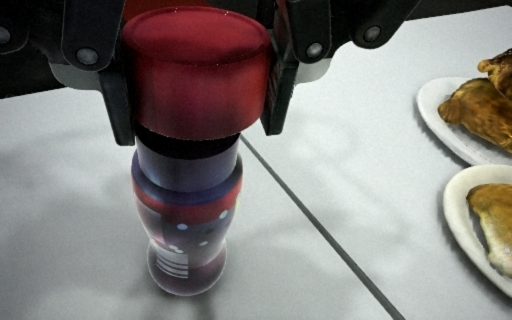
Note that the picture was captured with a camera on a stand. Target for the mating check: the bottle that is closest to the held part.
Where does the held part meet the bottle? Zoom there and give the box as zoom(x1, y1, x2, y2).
zoom(80, 0, 300, 220)
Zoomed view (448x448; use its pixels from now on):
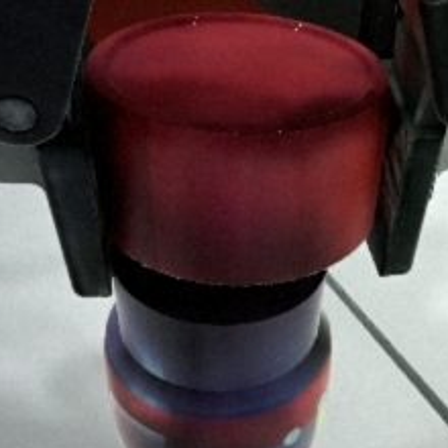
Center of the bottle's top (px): (222, 249)
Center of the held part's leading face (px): (242, 203)
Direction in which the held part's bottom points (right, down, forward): [-0.11, 0.74, 0.66]
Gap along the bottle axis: 8.5 mm
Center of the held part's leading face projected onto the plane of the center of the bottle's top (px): (241, 238)
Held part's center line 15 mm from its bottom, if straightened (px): (244, 133)
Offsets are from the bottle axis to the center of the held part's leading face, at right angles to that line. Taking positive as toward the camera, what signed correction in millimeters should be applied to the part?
+3.9 mm
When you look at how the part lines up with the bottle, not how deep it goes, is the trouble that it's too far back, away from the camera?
Yes
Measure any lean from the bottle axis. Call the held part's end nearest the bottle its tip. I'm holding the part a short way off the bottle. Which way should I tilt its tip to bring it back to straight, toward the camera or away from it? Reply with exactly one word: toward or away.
away
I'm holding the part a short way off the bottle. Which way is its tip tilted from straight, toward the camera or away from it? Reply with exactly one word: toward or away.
toward
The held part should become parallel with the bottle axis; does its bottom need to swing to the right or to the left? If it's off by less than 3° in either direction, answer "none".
none
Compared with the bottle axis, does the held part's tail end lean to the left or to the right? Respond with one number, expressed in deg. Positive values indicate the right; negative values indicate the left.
-1
